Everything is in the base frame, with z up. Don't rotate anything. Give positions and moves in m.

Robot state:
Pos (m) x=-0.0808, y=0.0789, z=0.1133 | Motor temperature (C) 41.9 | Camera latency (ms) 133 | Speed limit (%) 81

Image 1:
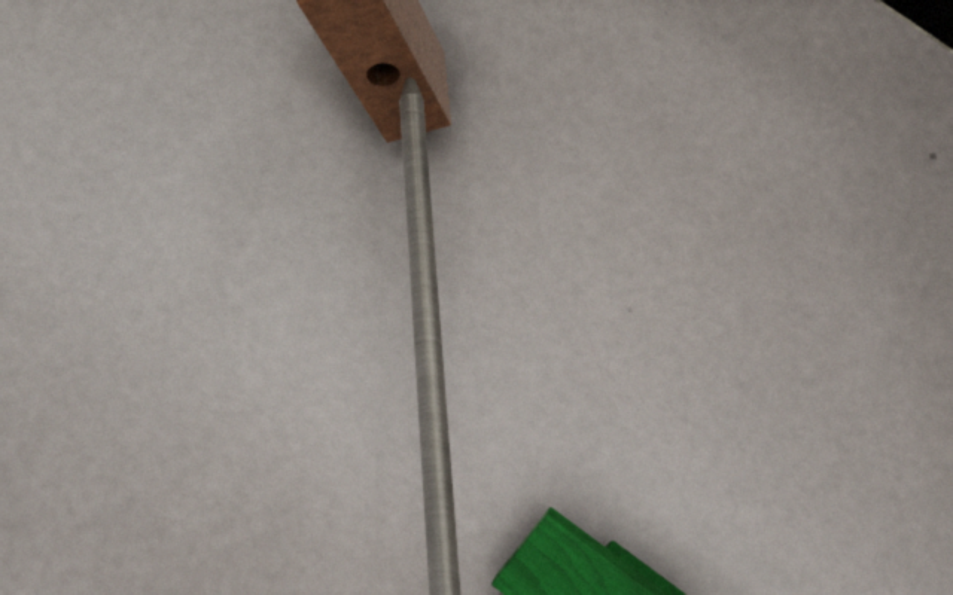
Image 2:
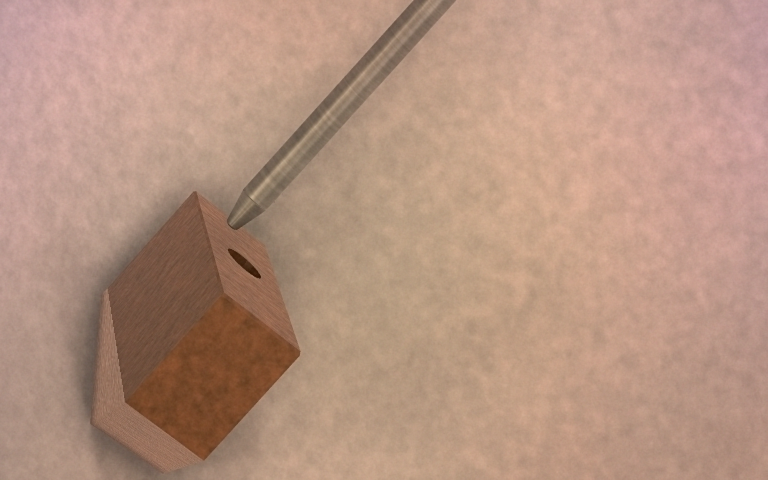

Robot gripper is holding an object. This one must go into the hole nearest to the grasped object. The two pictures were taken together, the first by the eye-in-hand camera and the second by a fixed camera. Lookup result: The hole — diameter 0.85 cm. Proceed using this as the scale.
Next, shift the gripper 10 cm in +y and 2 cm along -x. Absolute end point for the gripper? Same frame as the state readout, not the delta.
x=-0.1008, y=0.1789, z=0.1133
